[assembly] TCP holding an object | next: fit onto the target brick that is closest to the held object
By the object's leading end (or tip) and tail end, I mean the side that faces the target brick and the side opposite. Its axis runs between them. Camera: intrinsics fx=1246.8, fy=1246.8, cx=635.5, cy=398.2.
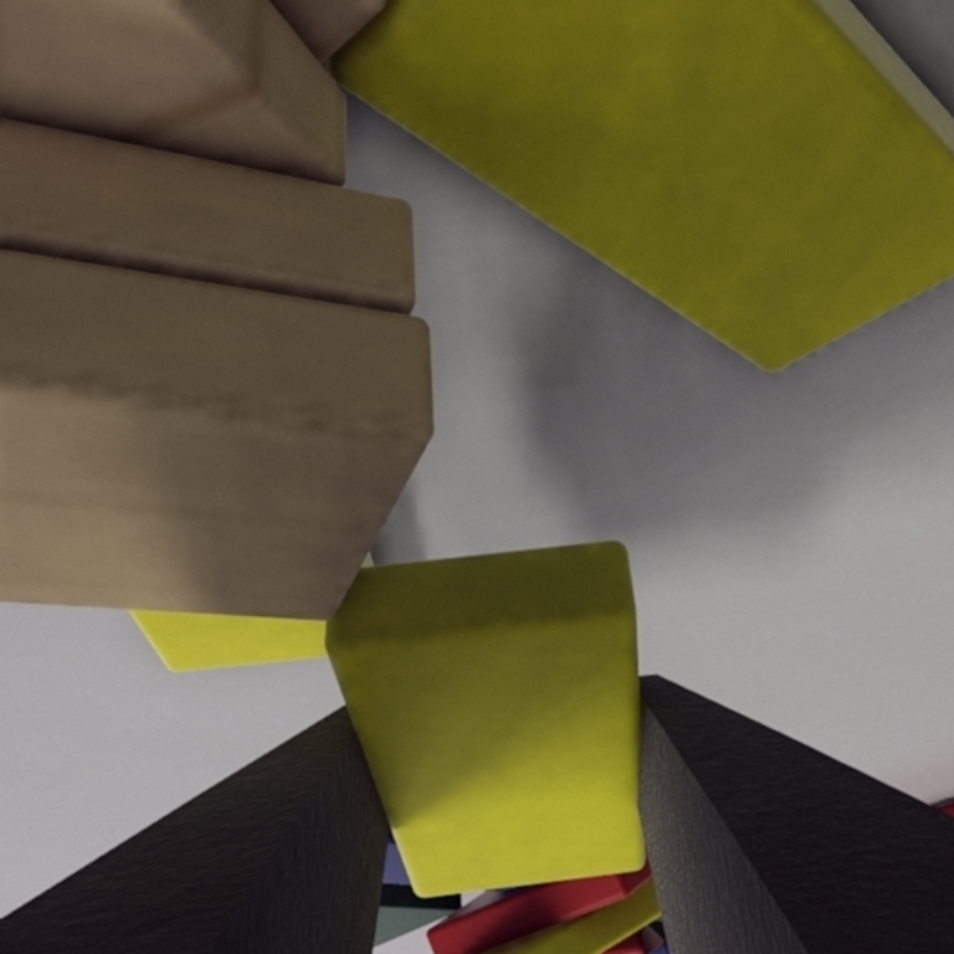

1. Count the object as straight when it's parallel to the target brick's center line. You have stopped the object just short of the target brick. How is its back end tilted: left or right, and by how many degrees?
Left, 2°
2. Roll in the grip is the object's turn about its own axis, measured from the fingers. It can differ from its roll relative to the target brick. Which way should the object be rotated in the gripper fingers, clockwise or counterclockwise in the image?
Clockwise
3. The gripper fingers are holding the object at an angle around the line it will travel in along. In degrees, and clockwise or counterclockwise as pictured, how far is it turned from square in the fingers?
2 degrees, counterclockwise
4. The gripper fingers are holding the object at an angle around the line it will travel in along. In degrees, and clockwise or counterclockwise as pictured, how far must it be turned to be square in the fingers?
2 degrees, clockwise
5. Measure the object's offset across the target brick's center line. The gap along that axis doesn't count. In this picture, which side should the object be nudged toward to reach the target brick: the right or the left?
It should be nudged toward the left.
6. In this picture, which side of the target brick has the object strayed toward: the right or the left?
It has strayed toward the right.
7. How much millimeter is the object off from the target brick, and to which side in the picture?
23 mm to the right
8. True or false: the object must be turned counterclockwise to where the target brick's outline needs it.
False
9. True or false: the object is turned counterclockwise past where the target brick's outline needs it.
True
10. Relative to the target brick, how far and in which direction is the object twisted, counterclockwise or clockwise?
It's twisted 4° counterclockwise.
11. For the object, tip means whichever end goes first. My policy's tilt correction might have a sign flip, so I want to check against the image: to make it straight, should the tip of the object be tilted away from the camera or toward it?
The tip should be tilted toward the camera.
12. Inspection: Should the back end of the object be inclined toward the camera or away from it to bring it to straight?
The back end should be inclined 10° away from the camera.
